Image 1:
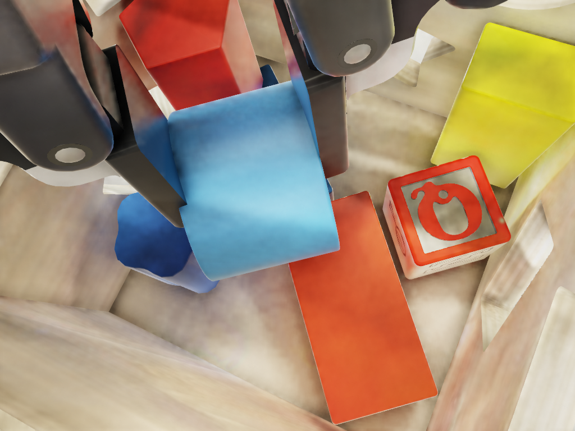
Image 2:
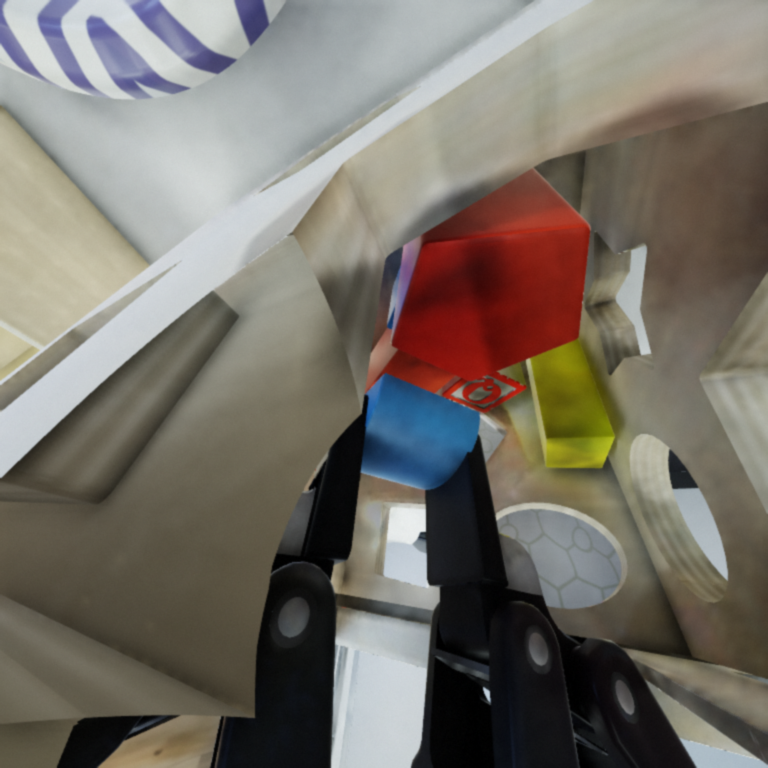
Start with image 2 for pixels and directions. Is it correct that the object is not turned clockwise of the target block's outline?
No
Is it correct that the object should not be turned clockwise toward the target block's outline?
Yes
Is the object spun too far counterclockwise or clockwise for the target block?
Clockwise
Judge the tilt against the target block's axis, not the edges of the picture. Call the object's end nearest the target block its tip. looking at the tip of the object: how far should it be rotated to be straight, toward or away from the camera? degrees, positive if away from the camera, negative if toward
+4°
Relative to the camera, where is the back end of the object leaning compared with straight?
Away from the camera
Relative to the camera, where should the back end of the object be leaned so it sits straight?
Toward the camera
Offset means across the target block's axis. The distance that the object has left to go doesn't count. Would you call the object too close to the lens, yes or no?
Yes
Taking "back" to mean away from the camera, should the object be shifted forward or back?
back
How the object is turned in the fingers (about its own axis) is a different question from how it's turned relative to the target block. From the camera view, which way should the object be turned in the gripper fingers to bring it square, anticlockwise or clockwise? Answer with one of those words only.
anticlockwise
